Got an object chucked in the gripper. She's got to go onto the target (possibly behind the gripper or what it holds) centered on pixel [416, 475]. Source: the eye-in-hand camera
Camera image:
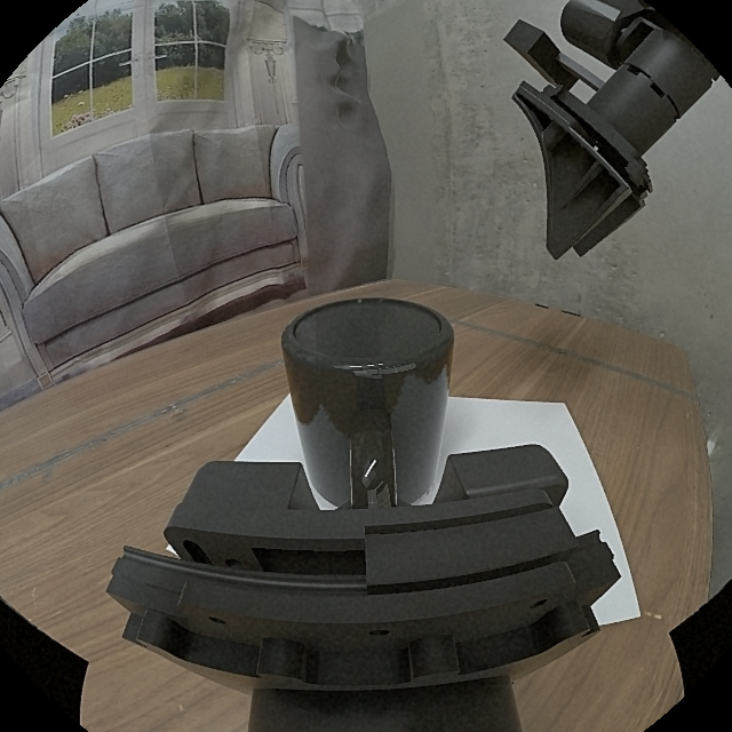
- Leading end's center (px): (372, 461)
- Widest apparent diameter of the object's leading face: 129 px
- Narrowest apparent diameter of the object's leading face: 95 px
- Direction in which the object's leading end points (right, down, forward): [0.04, 0.86, 0.50]
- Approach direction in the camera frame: [0.05, 0.90, 0.44]
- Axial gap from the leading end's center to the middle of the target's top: 6 mm
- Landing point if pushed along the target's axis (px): (372, 467)
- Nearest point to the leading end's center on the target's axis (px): (417, 470)

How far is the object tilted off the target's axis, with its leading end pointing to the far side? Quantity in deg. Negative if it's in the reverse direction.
4

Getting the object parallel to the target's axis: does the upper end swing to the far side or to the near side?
Far side

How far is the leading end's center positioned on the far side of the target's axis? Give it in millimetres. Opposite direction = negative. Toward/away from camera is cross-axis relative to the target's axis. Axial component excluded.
9

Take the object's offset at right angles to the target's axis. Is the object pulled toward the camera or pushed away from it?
pushed
